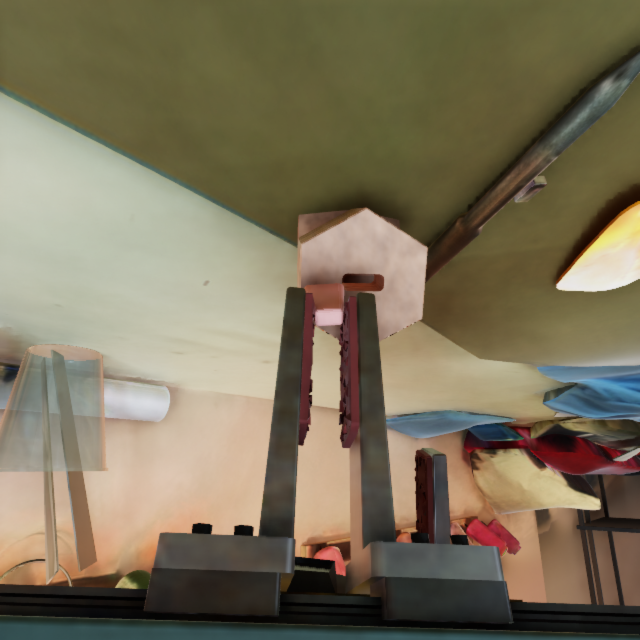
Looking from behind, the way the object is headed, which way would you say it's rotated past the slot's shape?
Counterclockwise.
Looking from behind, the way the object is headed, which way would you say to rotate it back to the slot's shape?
Clockwise.
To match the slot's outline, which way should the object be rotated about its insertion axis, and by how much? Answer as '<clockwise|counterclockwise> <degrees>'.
clockwise 5
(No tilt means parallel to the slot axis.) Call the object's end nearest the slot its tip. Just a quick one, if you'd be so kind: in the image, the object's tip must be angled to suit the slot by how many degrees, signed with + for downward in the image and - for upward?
+4°
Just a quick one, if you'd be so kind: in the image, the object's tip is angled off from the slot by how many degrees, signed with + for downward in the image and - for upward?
-4°
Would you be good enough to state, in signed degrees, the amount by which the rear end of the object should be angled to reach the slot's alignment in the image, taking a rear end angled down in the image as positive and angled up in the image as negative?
-4°
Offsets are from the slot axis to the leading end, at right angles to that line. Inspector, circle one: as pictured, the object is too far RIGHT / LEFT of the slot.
Left
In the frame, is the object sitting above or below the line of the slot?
Below
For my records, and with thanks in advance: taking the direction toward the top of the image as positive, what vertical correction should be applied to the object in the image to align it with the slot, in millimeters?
+2.3 mm
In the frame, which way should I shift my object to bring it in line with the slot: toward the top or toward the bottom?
top
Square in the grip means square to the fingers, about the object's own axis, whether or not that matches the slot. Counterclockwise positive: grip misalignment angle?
+8°
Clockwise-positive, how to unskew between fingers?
+8°
